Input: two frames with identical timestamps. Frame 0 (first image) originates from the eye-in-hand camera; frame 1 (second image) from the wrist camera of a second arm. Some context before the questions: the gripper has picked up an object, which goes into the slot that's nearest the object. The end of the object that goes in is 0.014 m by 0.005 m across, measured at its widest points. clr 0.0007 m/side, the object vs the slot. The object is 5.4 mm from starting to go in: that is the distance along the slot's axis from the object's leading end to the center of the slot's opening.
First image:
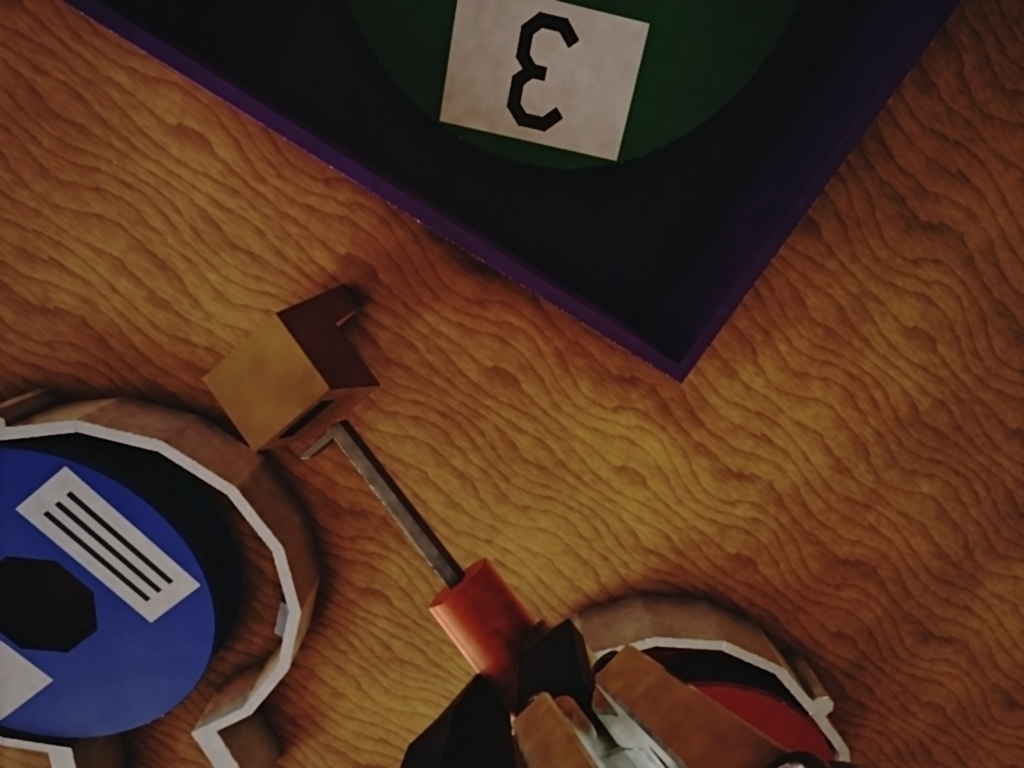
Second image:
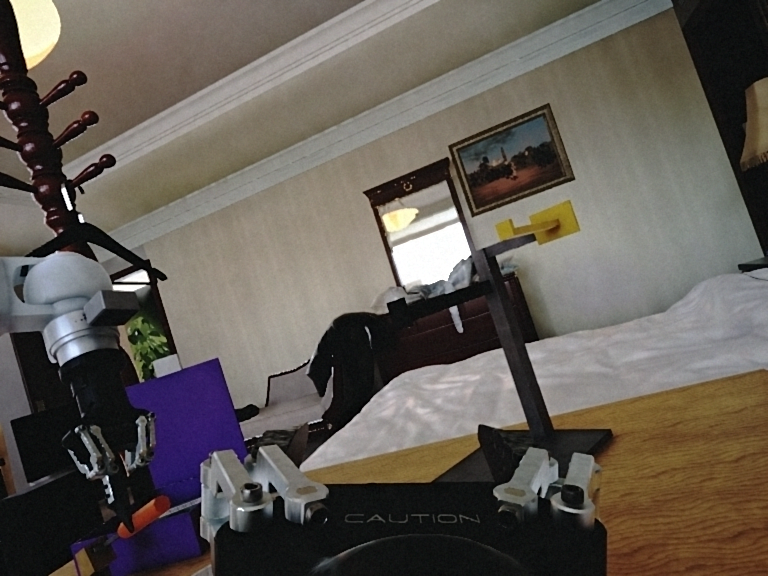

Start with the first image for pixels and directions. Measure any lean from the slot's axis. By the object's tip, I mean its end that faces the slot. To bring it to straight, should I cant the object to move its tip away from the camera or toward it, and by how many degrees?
Tip away from the camera, 2°
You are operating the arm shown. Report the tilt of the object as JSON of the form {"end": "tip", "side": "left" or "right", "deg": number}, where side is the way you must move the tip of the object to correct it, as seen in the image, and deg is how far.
{"end": "tip", "side": "right", "deg": 2}
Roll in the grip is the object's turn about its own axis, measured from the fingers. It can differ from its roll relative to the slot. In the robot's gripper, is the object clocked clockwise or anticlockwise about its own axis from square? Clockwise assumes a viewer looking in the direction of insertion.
Anticlockwise
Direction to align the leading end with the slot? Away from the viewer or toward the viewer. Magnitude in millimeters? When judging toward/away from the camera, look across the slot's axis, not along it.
Toward, 3 mm
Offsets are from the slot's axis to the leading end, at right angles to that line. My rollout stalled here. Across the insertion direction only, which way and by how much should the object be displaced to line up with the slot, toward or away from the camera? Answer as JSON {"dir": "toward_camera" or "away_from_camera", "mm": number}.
{"dir": "toward_camera", "mm": 3}
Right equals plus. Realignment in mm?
-1 mm
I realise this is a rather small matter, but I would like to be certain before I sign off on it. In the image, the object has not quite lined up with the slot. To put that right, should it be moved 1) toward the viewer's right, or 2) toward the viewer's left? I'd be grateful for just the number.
2
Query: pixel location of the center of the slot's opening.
(306, 419)
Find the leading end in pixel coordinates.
(322, 436)
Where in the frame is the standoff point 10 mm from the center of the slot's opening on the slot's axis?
(329, 451)
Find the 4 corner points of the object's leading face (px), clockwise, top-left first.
(297, 454), (338, 420), (347, 418), (307, 451)
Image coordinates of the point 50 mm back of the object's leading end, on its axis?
(442, 593)
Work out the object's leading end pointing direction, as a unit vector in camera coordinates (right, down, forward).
[-0.62, -0.78, 0.05]
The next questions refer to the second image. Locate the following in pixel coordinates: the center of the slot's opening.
(97, 546)
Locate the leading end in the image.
(100, 547)
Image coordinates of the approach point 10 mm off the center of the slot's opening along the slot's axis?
(101, 543)
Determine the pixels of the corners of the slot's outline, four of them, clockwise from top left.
(89, 548), (103, 540), (105, 545), (91, 553)
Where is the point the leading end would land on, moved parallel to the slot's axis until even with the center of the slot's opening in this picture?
(97, 549)
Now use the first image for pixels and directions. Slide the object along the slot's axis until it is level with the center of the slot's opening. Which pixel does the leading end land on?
(310, 419)
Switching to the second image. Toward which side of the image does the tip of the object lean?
Left
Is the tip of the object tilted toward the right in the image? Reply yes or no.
no
